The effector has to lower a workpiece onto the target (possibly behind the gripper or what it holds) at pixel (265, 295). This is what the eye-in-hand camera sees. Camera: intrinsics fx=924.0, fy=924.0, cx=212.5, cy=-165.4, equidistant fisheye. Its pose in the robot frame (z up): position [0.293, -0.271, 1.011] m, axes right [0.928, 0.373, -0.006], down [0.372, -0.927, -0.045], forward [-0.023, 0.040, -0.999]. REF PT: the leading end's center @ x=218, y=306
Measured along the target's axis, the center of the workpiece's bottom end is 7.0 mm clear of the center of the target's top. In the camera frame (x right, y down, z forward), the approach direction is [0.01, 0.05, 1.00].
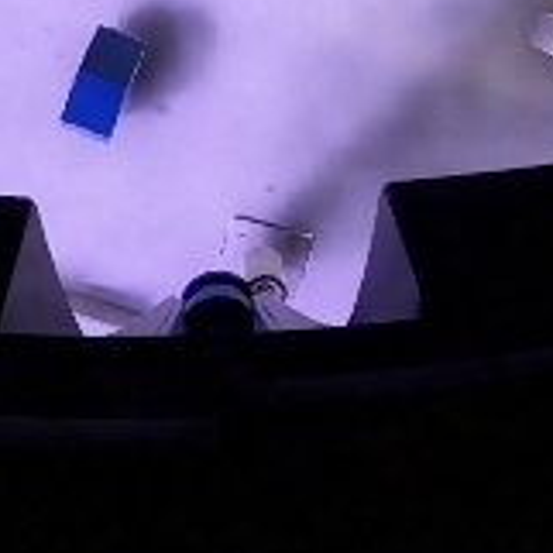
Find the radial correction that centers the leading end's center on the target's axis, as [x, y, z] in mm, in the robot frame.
[8.7, 2.2, 0.0]
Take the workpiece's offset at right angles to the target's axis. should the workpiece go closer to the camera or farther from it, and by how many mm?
farther from the camera, 1.7 mm
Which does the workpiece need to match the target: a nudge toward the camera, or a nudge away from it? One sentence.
It needs a nudge away from the camera.
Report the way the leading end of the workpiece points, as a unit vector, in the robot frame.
[0.03, -0.13, -0.99]
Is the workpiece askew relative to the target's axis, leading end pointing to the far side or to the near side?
far side
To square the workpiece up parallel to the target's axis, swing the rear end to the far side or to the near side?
far side
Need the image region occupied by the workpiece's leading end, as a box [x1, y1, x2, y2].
[179, 269, 258, 341]
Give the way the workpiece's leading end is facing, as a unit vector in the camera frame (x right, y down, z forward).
[-0.02, 0.18, 0.98]
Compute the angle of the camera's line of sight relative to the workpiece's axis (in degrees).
19.0
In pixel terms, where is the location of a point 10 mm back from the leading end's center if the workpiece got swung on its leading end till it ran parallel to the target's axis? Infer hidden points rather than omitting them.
x=218, y=330
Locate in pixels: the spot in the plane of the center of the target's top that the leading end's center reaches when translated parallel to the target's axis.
x=218, y=290
